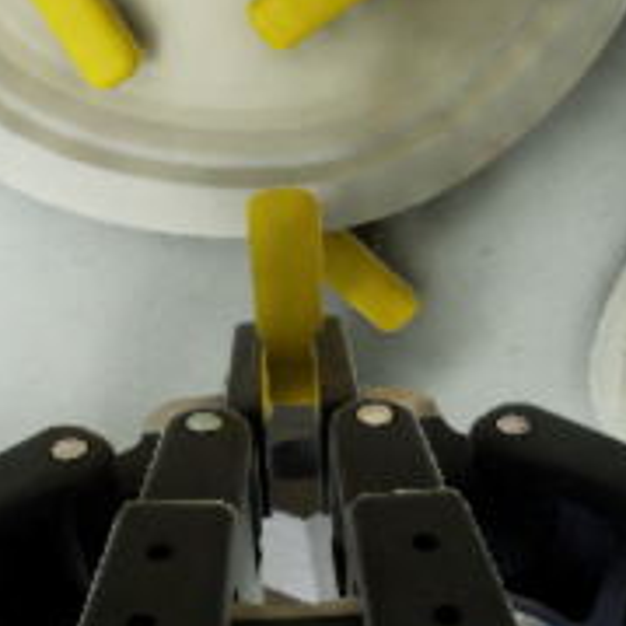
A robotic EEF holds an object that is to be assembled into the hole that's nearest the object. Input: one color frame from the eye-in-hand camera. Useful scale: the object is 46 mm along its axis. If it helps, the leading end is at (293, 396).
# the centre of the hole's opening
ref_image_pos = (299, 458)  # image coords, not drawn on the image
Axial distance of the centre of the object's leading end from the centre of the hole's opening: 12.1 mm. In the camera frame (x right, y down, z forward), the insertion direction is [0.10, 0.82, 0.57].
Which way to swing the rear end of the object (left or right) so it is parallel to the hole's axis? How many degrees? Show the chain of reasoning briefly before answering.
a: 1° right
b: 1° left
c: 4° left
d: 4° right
Leading end at (293, 396)
30 mm back along its center line: (287, 273)
If it were straight, that would be at (276, 273)
The difference has a component of 10.8 px right
At about 5.65 px/mm, that's 10.8 / 5.65 = 1.9 mm
Its rear end leans asin(1.9 / 30) = 4° that way, so its leading end points left
So: c
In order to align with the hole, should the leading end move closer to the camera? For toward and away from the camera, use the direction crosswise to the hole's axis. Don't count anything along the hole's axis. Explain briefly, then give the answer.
Leading end at (293, 396), hole at (299, 458)
Gap along the axis ≈ 12.1 mm
Pushed straight in, it lands at (299, 435)
Its miss has a component of 22.5 px farther from the camera
Scale that way ≈ 3.43 px/mm
Offset = 22.5 / 3.43 = 6.6 mm
So: yes
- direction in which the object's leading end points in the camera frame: [0.03, 0.81, 0.58]
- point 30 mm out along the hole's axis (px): (283, 349)
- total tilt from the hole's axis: 4°
